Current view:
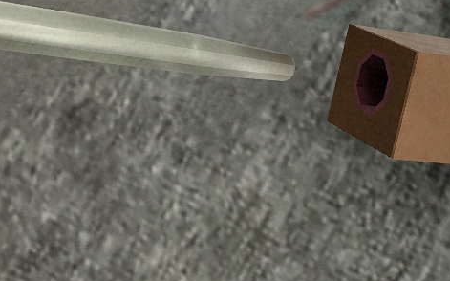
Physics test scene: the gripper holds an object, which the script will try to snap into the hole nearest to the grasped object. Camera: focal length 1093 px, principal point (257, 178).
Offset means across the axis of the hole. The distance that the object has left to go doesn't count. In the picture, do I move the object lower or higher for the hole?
Move it lower in the picture.

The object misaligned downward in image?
No

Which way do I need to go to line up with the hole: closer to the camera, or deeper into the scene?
Deeper into the scene.

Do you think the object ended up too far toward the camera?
Yes

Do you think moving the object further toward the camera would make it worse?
Yes
